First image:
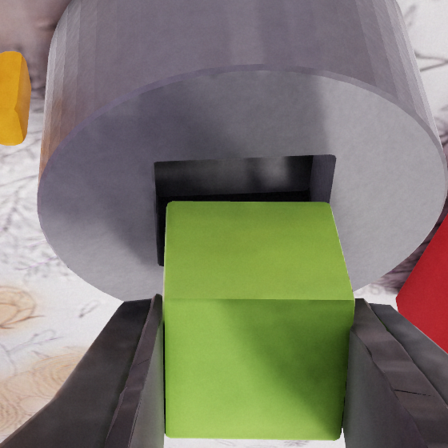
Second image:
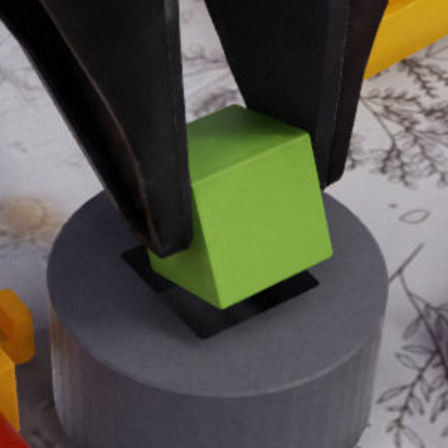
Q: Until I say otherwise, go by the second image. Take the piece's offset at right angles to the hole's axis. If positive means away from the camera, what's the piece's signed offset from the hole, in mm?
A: -4.6 mm

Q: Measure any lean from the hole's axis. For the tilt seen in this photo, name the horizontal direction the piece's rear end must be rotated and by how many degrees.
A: Right, 14°

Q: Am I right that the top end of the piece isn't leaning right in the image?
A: Yes

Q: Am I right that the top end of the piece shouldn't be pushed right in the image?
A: No

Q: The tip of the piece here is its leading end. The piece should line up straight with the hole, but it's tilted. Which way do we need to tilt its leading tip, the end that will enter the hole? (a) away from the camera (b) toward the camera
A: a

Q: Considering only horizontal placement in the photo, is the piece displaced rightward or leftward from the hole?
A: It's displaced rightward.
